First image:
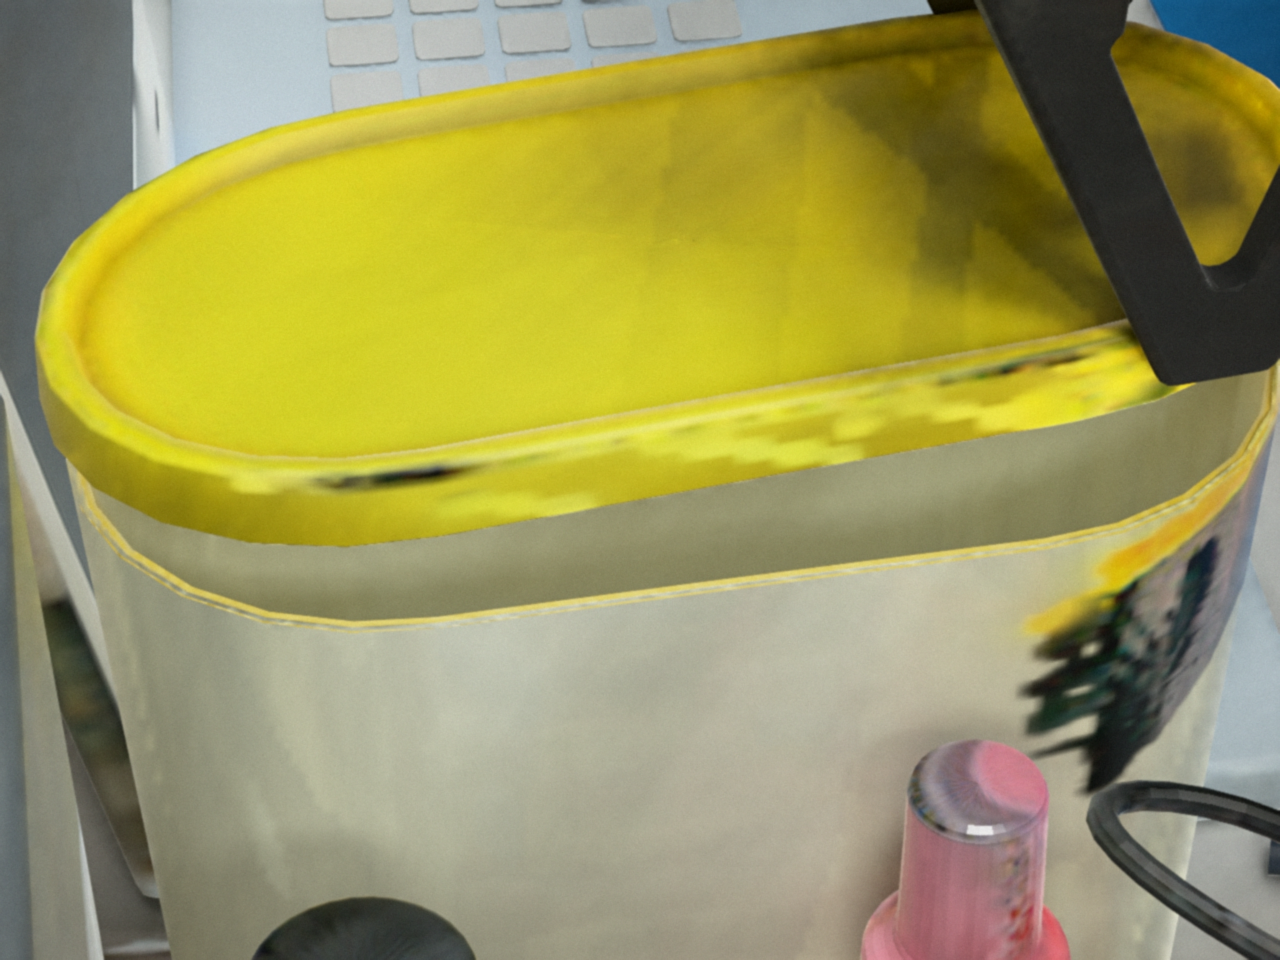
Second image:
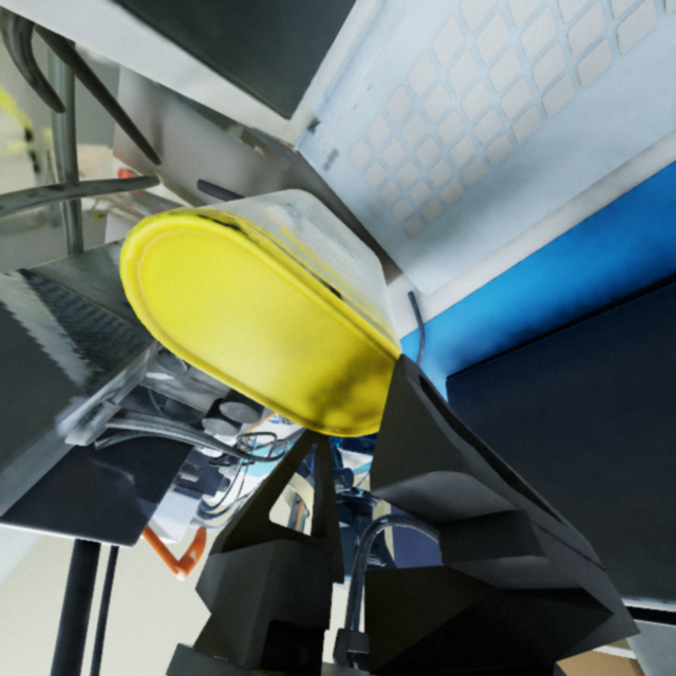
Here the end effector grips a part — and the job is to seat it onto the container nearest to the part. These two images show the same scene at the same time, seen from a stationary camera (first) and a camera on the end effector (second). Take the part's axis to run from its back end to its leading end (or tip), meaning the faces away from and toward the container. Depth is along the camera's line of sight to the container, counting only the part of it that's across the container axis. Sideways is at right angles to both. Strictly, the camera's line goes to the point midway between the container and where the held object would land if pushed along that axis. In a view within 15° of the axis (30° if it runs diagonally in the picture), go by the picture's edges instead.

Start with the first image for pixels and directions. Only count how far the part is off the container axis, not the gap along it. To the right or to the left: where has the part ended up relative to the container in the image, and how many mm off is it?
To the right, 0.9 mm
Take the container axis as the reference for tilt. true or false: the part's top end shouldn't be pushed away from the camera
true
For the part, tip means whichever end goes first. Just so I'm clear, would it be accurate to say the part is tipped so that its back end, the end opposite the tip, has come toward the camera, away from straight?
No
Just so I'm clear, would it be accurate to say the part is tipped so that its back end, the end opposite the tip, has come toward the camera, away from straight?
No
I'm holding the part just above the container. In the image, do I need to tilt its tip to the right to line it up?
No
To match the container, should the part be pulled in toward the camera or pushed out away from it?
Pushed out
